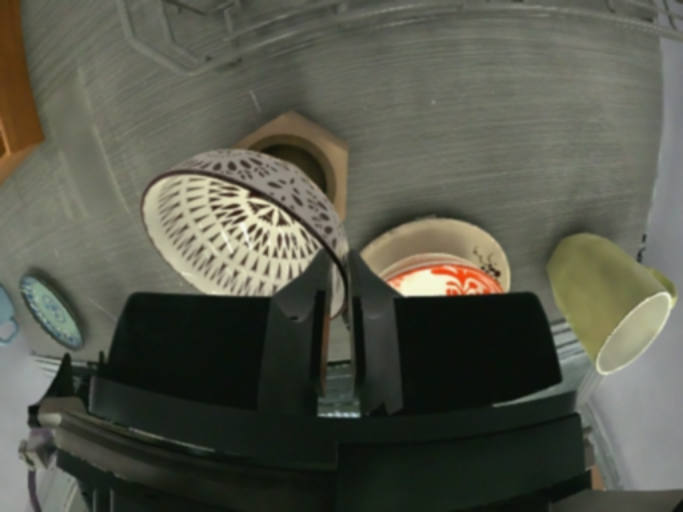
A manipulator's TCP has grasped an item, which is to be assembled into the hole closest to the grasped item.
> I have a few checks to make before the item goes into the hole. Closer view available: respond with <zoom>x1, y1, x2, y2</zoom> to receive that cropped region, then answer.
<zoom>190, 120, 380, 310</zoom>
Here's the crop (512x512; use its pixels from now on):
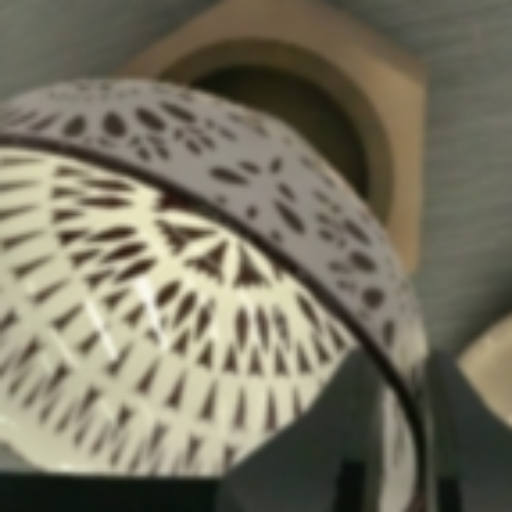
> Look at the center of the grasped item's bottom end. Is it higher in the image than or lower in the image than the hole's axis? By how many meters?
Higher, 0.0006 m
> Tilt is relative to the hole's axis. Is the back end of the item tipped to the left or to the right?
left
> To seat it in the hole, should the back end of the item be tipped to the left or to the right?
right
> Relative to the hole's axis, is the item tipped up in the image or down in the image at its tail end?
Down
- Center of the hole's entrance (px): [254, 177]
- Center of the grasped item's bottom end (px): [243, 189]
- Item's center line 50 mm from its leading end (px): [143, 355]
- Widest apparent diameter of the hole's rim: 227 px
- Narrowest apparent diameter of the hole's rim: 213 px
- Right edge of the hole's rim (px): [369, 176]
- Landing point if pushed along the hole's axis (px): [253, 175]
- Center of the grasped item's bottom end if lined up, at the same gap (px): [244, 191]
